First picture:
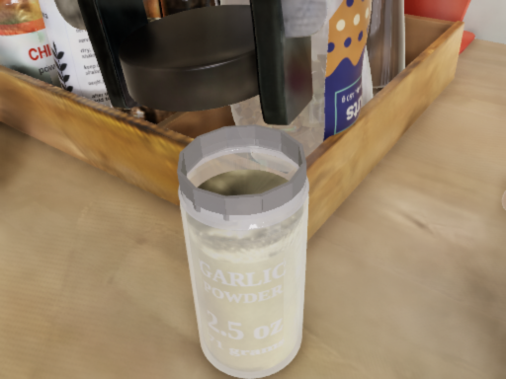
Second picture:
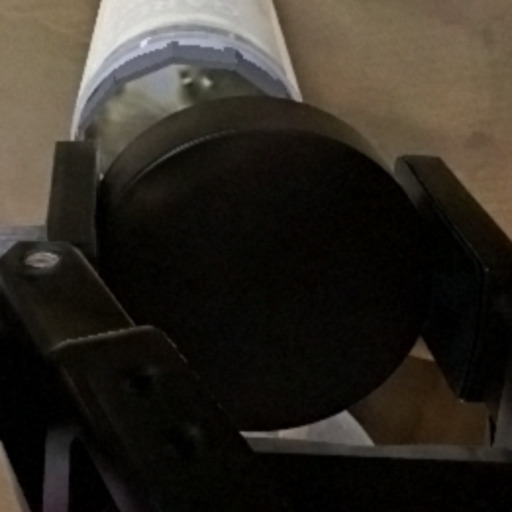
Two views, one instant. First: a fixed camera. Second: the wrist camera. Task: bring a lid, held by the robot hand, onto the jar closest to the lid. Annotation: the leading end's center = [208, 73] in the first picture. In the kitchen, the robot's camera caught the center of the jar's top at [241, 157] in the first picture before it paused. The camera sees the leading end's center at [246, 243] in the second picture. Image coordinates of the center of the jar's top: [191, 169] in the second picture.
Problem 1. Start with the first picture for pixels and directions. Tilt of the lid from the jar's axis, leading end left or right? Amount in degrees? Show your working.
Leading end at [208, 73]
10 mm back along its center line: [202, 42]
If it were straight, that would be at [205, 42]
The difference has a component of 2.4 px left
At about 3.3 px/mm, that's 2.4 / 3.3 = 0.7 mm
Its back end leans asin(0.7 / 10) = 4° that way, so its leading end points right
So: 4° right

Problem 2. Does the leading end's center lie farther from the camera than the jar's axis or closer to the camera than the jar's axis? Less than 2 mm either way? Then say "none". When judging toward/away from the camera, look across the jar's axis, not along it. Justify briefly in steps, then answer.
The first picture: leading end at [208, 73], jar at [241, 157]
The second picture: leading end at [246, 243], jar at [191, 169]
Let g be the gap along the axis, d the offset away from the first picture's camera, and s the offset to the right in the first picture
s ≈ -7.9 mm
In the first picture it looks 27.5 mm out along the axis: 0.83 g + 0.56 d + 0.02 s = 27.5
In the second picture it looks 12.4 mm out along the axis: 0.43 g + 0.84 d + 0.34 s = 12.4
Solving: g = 32.4 mm, d = 1.4 mm
So: none

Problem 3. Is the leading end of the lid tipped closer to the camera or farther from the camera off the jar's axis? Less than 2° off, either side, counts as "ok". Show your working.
If it were straight, the lid would be seen about 66° from end-on
It's seen about 67° from end-on
Its back end leans 67 - 66 = 1° farther from the camera, so its leading end points closer to the camera
So: ok

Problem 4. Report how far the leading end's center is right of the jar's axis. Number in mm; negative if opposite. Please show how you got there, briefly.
Leading end at [208, 73], jar at [241, 157]
Gap along the axis ≈ 32.2 mm
Pushed straight on, it lands at [218, 157]
Its miss has a component of 22.1 px left
Scale that way ≈ 2.81 px/mm
Offset = 22.1 / 2.81 = 7.9 mm
So: -7.9
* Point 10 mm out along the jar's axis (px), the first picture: [239, 133]
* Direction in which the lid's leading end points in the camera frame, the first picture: [0.13, 0.79, 0.60]
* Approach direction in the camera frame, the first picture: [0.06, 0.79, 0.62]
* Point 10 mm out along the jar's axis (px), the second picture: [193, 192]
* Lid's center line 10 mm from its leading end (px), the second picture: [257, 276]
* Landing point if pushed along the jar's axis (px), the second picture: [231, 159]

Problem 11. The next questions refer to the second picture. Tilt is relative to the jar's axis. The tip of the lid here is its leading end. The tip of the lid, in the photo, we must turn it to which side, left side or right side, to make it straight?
right

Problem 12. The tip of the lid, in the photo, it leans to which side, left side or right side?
left
